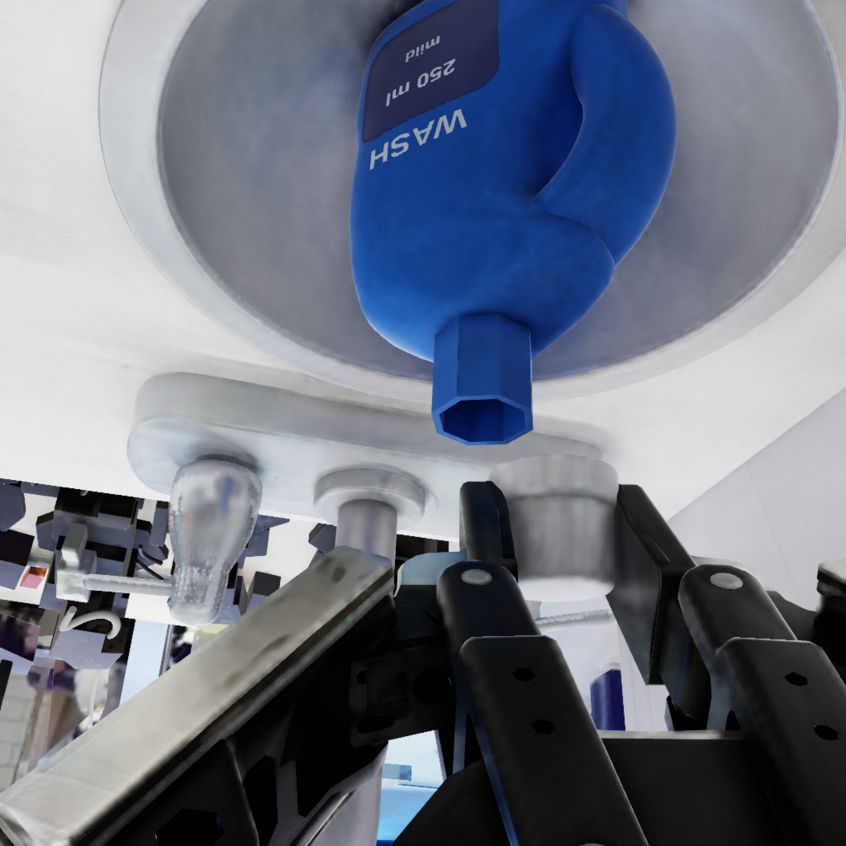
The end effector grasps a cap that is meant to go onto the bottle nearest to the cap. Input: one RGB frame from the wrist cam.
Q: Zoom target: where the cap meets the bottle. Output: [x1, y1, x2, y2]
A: [400, 330, 750, 680]
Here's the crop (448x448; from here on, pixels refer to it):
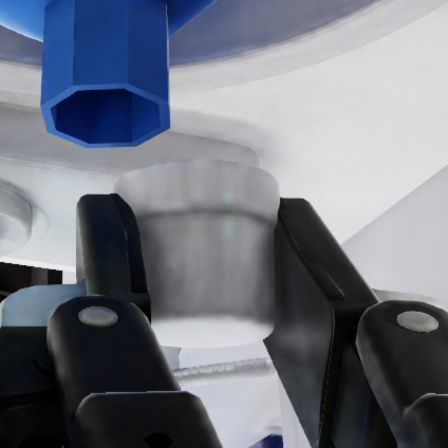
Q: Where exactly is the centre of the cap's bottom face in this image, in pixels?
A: (195, 187)
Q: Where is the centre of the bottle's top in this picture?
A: (106, 118)
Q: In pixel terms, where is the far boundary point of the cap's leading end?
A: (193, 212)
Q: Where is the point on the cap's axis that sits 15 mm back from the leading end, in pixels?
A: (198, 281)
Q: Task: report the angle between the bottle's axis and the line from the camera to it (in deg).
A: 60
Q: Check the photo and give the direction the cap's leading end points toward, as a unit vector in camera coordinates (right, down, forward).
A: [0.03, -0.92, 0.39]
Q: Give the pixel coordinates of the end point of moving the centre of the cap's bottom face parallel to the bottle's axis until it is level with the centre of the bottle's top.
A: (193, 153)
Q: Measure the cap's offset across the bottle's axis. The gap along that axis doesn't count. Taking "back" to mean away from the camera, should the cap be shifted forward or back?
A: forward
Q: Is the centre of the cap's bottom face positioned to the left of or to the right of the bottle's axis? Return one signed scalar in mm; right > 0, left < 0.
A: 13
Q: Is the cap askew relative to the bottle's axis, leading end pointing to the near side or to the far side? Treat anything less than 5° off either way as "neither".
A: Near side
